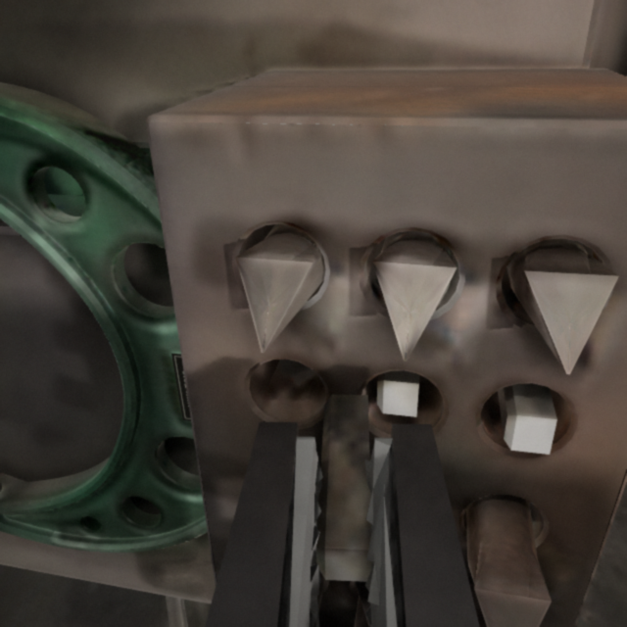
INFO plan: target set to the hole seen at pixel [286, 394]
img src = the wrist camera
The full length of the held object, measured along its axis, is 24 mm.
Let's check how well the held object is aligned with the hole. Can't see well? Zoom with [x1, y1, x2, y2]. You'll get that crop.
[130, 247, 510, 627]
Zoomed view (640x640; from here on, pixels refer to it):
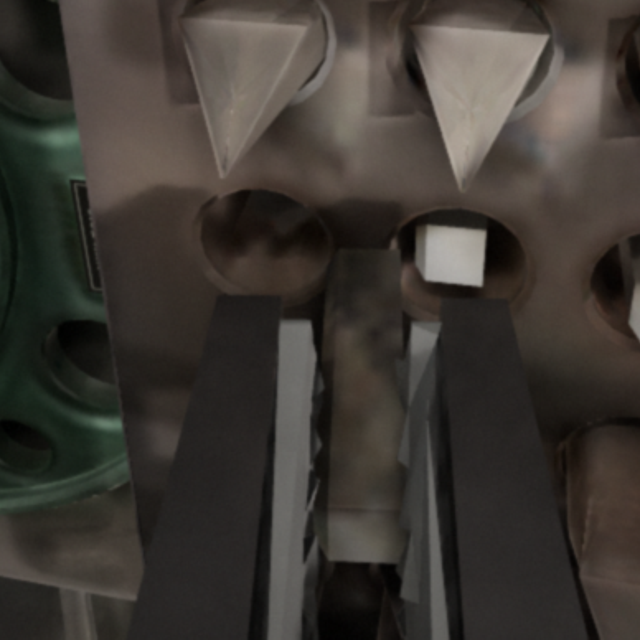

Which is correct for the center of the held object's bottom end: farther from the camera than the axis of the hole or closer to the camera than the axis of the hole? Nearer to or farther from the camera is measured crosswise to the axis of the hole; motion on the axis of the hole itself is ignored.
Closer

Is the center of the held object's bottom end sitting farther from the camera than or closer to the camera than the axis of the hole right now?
Closer

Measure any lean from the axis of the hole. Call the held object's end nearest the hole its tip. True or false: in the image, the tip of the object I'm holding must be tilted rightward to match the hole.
True

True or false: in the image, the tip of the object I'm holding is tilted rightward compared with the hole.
False

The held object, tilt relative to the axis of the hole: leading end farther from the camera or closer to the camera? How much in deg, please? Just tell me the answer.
Closer, 3°

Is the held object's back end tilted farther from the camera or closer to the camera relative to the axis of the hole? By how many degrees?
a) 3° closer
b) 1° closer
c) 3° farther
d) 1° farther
c

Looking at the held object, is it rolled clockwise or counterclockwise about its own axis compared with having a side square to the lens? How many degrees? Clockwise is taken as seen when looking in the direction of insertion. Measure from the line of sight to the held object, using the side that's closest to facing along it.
0°
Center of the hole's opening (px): (262, 249)
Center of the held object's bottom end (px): (363, 275)
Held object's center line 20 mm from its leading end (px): (360, 486)
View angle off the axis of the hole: 40°
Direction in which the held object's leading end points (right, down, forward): [0.06, -0.57, 0.82]
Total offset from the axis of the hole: 9 mm
